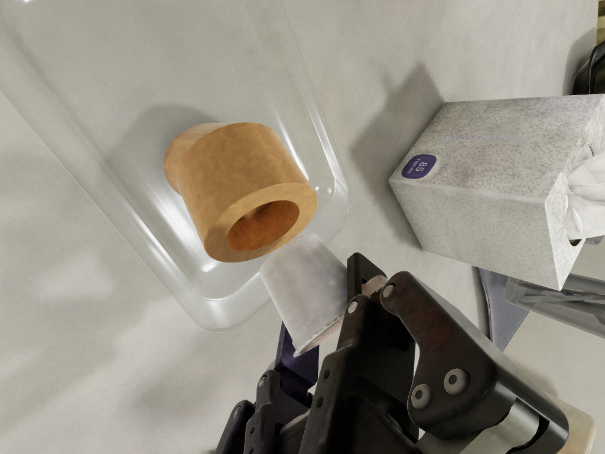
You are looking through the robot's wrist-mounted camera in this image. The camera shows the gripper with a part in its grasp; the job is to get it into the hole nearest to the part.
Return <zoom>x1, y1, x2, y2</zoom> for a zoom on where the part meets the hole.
<zoom>160, 150, 360, 350</zoom>
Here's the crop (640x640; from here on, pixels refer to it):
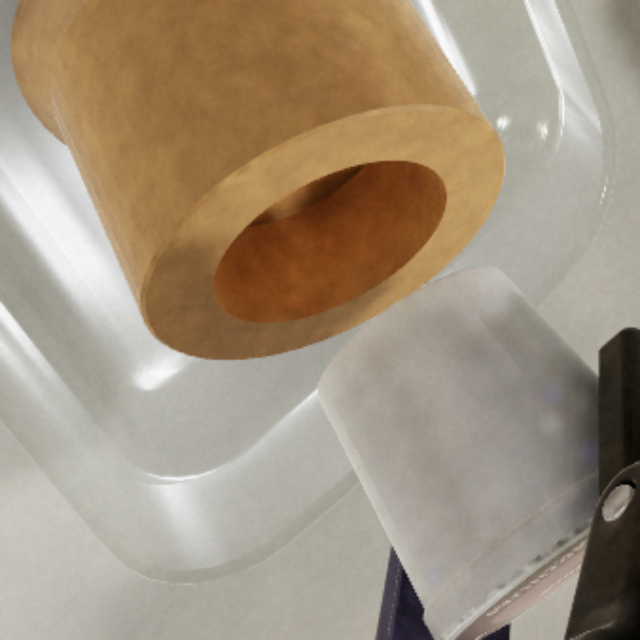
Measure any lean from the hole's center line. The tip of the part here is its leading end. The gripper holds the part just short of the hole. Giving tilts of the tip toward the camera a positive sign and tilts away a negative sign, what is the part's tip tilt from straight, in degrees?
+5°
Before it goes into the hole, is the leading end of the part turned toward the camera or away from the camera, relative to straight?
toward
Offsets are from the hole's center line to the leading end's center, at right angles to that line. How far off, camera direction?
8 mm too far from the camera.
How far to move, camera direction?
8 mm toward the camera.
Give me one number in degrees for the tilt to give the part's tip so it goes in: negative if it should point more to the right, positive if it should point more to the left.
-5°
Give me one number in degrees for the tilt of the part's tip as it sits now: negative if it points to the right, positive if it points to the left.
+5°
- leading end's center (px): (412, 336)
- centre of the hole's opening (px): (333, 246)
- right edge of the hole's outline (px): (445, 185)
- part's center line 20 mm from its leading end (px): (481, 436)
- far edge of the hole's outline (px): (361, 294)
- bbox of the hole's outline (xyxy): [213, 160, 446, 322]
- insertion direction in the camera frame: [-0.46, -0.77, 0.44]
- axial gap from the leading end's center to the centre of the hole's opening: 17 mm
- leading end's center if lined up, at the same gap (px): (379, 330)
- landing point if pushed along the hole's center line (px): (367, 255)
